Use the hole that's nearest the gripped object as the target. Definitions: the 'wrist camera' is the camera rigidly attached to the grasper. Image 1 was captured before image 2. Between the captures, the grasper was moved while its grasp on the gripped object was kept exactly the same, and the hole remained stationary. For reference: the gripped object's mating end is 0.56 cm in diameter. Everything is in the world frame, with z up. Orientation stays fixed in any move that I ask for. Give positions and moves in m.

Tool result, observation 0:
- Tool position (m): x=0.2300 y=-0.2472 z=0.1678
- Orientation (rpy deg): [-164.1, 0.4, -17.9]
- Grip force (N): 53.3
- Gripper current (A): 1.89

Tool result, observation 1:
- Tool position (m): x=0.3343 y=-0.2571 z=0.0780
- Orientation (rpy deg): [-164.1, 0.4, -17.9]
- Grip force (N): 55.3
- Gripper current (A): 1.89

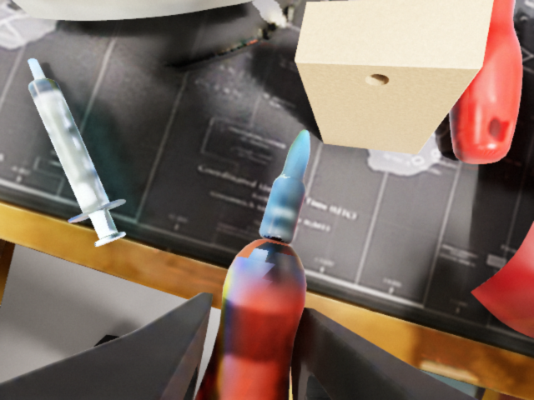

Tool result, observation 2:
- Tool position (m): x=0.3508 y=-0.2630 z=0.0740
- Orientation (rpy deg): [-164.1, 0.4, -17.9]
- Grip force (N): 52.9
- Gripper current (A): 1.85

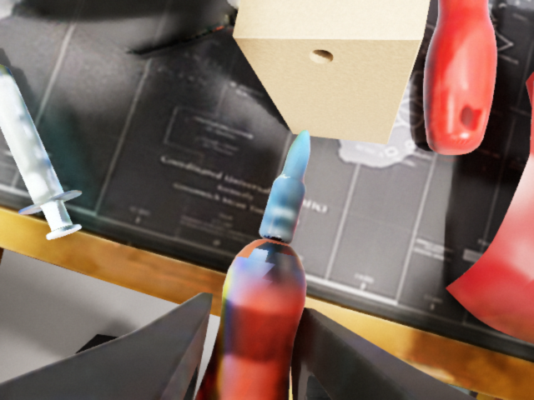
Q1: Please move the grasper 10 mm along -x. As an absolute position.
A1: x=0.3408 y=-0.2630 z=0.0740
